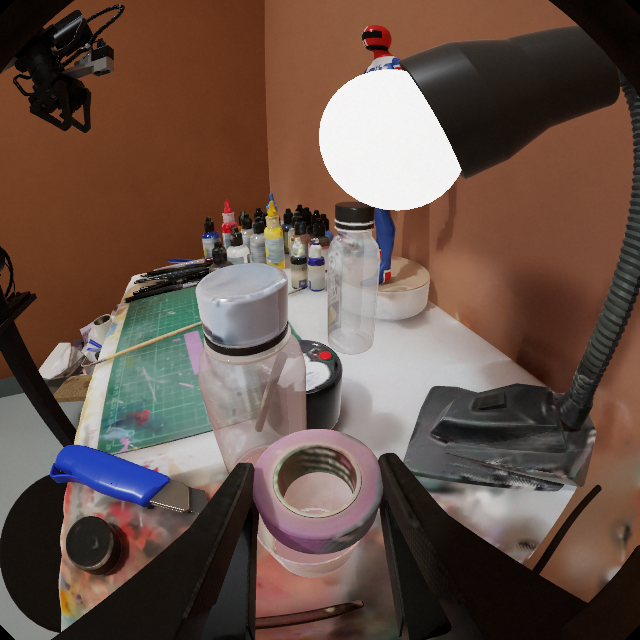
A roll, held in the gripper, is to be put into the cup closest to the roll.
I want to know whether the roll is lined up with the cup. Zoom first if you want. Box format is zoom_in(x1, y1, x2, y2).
zoom_in(220, 400, 450, 630)
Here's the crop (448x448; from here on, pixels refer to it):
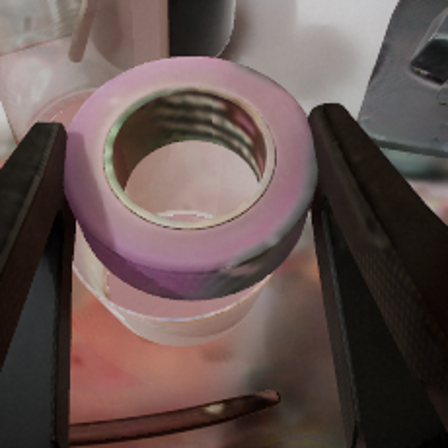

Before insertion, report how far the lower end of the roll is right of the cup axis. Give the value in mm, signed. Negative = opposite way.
4.1

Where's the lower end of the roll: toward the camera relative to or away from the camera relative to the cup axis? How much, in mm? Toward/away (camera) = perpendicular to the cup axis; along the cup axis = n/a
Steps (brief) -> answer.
Lower end at (192, 196), cup at (173, 215)
Gap along the axis ≈ 32.4 mm
Pushed straight in, it lands at (195, 251)
Its miss has a component of 37.6 px toward the camera
Scale that way ≈ 3.75 px/mm
Offset = 37.6 / 3.75 = 10.0 mm
Answer: Toward, 10.0 mm

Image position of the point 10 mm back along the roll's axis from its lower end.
(190, 172)

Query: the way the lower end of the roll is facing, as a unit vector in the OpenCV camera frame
[0.02, 0.86, 0.50]

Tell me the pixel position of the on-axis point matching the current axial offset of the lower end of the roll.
(166, 153)

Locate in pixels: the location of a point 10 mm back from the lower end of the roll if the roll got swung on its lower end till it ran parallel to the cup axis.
(191, 172)
